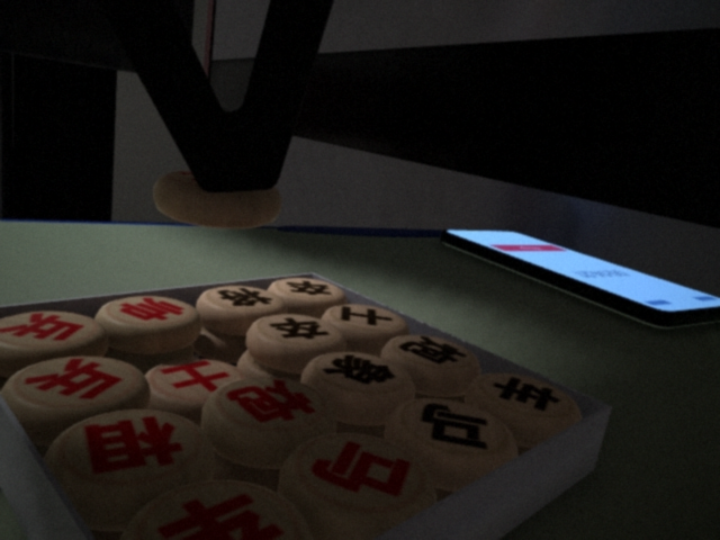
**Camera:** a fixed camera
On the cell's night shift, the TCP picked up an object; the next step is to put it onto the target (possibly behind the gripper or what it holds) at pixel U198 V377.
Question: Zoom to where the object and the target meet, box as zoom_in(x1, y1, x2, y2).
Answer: zoom_in(50, 110, 400, 460)
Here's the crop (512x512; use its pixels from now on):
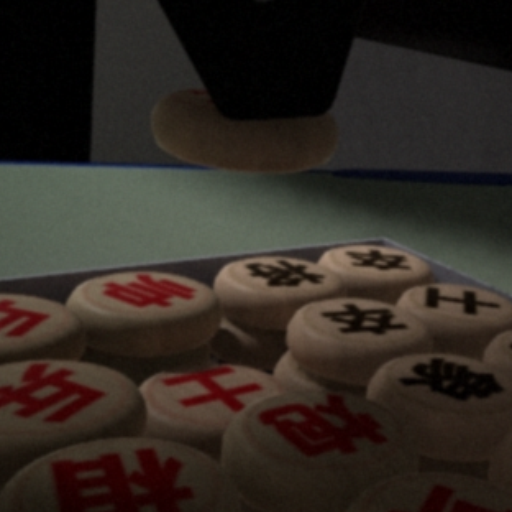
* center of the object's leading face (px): (245, 155)
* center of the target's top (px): (216, 390)
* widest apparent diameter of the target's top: 159 px
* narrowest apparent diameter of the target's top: 69 px
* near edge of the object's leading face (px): (244, 176)
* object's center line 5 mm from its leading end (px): (247, 122)
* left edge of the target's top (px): (135, 388)
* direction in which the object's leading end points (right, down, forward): [-0.14, 0.95, 0.27]
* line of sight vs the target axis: 64 deg
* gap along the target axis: 39.6 mm
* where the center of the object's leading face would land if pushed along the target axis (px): (225, 398)
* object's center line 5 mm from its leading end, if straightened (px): (248, 122)
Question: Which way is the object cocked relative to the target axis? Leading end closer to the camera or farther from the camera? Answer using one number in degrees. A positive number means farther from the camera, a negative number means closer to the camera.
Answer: 1
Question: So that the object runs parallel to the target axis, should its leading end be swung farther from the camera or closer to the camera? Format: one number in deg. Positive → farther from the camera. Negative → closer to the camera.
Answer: -1
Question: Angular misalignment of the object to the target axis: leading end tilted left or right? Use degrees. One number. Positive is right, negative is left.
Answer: 1
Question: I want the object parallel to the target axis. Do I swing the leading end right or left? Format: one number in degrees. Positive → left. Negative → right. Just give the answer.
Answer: 1
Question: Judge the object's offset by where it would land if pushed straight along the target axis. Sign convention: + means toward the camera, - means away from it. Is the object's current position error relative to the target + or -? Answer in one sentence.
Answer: The error is +.
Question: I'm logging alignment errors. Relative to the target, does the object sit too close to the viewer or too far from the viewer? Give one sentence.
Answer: It sits too close to the viewer.
